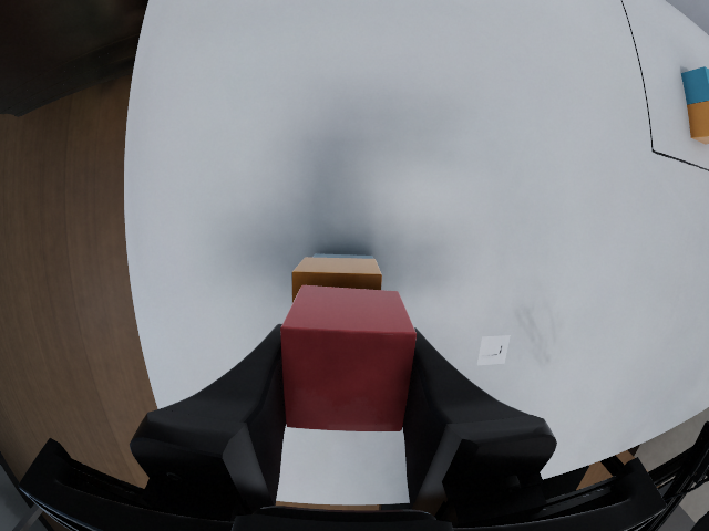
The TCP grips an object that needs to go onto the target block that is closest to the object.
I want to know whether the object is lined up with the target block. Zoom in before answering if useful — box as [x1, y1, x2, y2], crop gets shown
[240, 190, 440, 390]
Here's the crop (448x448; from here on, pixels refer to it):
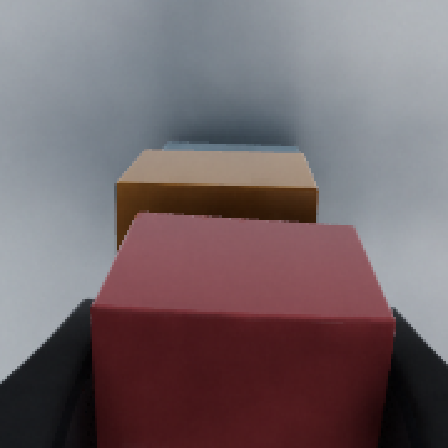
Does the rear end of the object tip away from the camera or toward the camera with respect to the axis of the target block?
Away
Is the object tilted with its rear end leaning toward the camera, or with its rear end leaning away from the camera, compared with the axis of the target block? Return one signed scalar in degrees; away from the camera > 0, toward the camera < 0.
3
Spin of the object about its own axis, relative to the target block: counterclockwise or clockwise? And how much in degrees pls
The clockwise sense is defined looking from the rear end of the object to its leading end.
Clockwise, 1 deg
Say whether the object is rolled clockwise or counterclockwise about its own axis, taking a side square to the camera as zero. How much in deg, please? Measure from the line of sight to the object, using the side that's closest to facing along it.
Clockwise, 1 deg
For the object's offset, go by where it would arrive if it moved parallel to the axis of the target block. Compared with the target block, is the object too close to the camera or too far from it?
Too far
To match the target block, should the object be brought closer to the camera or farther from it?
Closer
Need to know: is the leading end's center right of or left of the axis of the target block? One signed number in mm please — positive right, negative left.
6
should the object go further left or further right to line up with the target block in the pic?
further left
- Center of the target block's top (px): (214, 281)
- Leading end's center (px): (241, 317)
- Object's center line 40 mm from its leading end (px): (239, 438)
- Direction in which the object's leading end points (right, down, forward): [-0.01, -0.24, 0.97]
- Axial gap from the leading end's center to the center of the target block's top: 10 mm
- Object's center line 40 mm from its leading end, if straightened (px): (239, 427)
